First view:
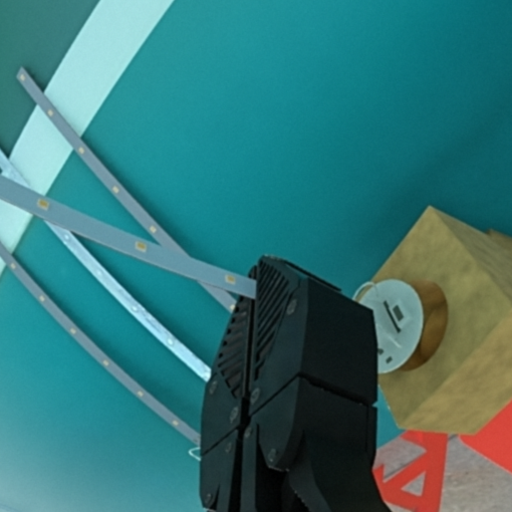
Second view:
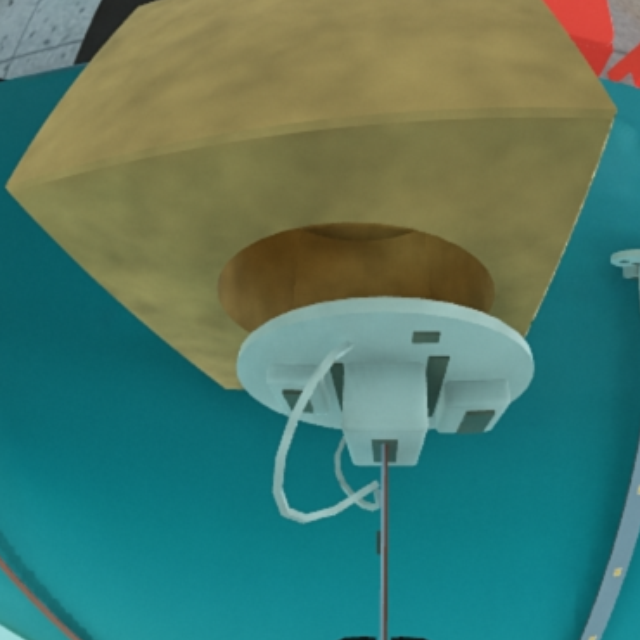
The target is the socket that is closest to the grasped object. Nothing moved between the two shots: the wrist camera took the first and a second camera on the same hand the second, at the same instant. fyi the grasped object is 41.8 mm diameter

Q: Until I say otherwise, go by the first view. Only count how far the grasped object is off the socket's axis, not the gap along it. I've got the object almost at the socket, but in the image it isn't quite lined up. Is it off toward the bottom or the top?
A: bottom
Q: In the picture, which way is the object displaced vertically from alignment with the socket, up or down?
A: Down
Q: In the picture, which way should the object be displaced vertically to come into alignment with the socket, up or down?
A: Up
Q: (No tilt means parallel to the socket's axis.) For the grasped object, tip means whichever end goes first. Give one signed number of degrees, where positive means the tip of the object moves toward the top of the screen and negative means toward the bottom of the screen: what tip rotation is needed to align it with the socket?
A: -2
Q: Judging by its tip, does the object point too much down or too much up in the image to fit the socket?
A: up
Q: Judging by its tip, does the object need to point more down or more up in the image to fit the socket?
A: down
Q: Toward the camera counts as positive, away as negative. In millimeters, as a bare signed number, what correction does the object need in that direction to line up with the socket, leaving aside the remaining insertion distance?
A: 2.1
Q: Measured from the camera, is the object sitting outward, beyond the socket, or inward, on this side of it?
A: Outward
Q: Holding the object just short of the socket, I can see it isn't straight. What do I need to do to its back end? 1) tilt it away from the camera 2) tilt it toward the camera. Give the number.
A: 1
